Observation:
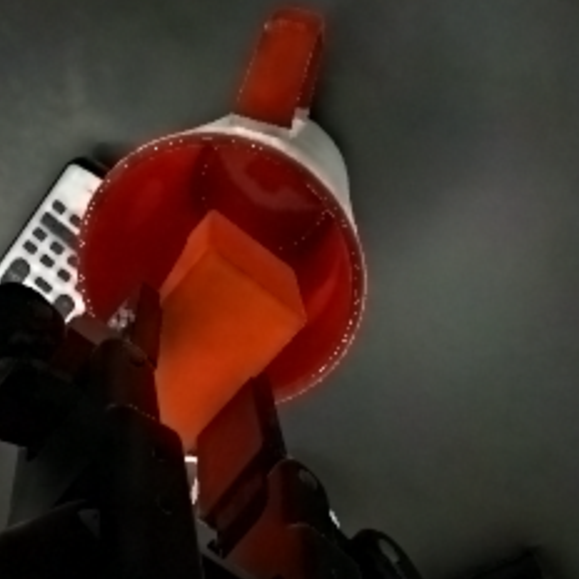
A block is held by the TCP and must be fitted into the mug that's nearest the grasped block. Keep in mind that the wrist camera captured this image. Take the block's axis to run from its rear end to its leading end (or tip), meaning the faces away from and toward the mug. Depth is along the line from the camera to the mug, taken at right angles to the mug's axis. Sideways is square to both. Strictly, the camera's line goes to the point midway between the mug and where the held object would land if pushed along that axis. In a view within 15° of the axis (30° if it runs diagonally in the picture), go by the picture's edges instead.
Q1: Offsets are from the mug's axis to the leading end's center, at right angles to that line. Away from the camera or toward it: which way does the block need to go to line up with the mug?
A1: toward
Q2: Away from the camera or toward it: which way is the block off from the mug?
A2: away
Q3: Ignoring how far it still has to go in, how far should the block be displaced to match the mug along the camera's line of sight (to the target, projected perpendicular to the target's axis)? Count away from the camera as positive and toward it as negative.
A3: -6 mm
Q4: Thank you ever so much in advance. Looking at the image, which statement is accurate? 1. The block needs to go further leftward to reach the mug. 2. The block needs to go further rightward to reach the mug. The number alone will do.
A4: 2
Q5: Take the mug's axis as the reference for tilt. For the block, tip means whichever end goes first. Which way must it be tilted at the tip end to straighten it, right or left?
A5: right
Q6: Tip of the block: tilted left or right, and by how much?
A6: Left by 11°
